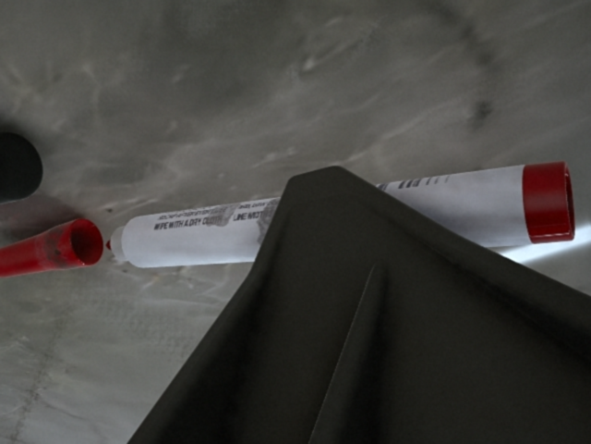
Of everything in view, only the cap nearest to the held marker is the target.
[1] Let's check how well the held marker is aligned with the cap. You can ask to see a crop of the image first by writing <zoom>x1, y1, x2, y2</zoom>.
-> <zoom>20, 170, 190, 340</zoom>
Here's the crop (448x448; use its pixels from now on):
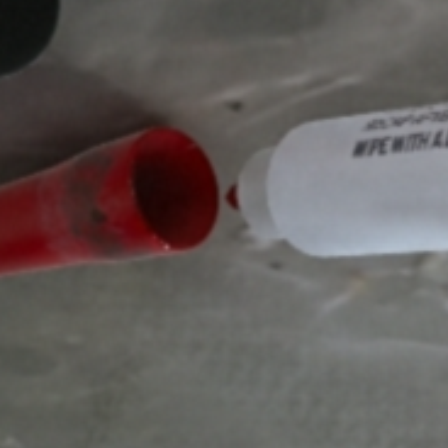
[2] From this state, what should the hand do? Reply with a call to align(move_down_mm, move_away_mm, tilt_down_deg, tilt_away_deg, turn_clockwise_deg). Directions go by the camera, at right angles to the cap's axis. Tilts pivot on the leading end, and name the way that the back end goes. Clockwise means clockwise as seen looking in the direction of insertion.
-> align(-2.4, 0.8, -5, 14, 0)
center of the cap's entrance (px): (176, 187)
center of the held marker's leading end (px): (227, 197)
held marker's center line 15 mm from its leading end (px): (321, 188)
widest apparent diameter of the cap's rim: 115 px
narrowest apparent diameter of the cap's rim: 81 px
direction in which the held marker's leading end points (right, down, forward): [-0.84, 0.09, 0.54]
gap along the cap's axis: 7 mm
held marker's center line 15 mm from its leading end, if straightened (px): (342, 169)
